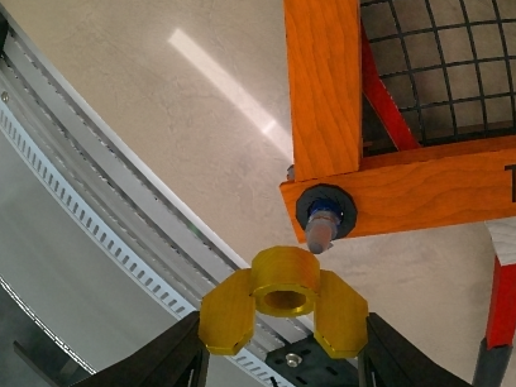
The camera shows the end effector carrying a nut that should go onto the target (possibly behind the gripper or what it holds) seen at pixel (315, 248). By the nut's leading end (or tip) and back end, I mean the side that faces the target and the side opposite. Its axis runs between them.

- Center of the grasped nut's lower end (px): (285, 265)
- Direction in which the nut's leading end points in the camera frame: [0.03, -0.74, 0.67]
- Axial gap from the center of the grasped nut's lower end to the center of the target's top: 0.0105 m
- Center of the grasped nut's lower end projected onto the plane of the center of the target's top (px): (293, 247)

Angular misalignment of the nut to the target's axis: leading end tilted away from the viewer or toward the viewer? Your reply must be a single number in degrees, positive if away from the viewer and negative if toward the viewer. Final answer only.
-13

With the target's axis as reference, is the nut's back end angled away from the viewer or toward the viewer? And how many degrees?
Away, 13°

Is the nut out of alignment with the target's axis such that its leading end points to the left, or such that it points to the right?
Left

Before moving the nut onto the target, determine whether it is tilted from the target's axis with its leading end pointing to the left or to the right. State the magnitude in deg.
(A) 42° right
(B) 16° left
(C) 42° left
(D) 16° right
B

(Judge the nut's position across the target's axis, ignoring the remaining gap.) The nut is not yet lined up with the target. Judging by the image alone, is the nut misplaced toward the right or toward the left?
Toward the left

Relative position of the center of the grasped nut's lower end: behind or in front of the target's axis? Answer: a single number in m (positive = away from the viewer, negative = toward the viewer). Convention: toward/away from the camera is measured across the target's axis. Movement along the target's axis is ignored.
0.0027

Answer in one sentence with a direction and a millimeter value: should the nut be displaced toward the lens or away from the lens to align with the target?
It should be displaced 2.7 mm toward the lens.
